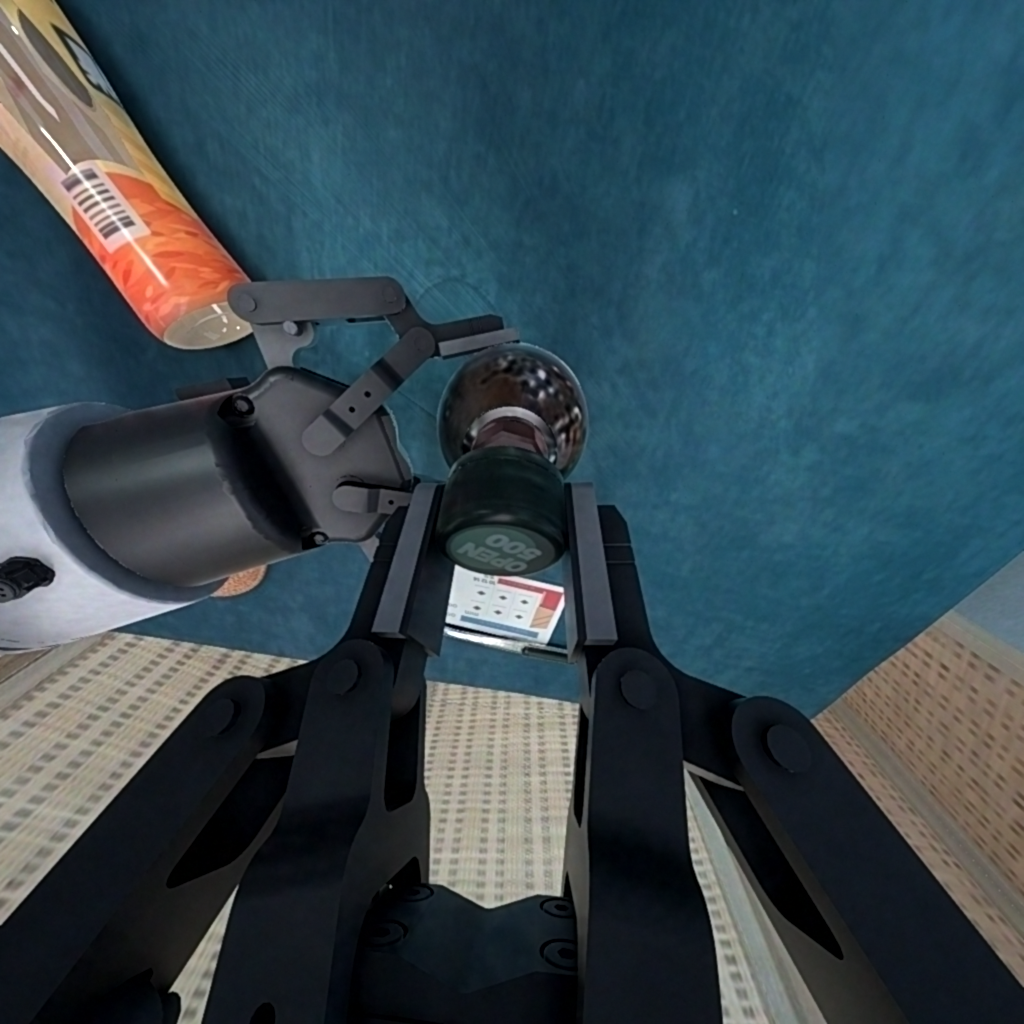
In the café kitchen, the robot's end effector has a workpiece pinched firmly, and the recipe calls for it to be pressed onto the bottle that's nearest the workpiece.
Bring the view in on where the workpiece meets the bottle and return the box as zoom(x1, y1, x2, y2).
zoom(440, 370, 630, 560)
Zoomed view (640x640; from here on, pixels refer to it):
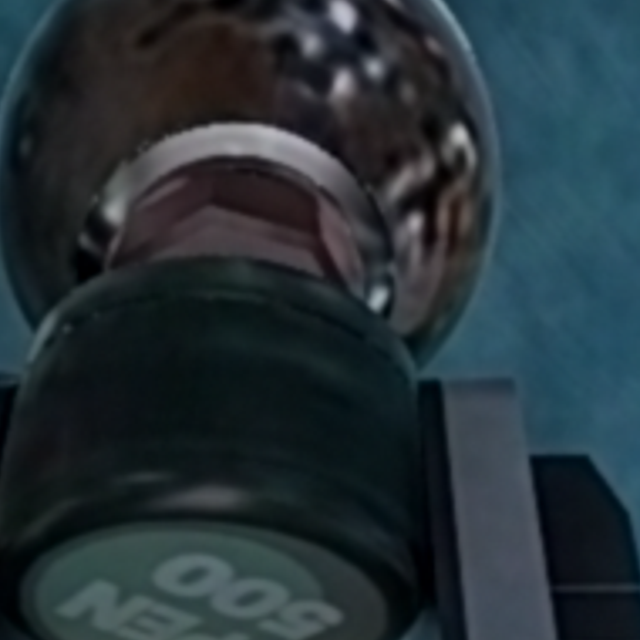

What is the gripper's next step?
Swing the workpiece's tail end 27° to the near side, pivoting on its leading end. Then guide it straight on.
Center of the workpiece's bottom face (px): [221, 396]
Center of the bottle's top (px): [229, 350]
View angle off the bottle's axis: 21°
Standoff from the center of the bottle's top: 10.2 mm
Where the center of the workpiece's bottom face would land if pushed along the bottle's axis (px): [226, 347]
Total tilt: 27°
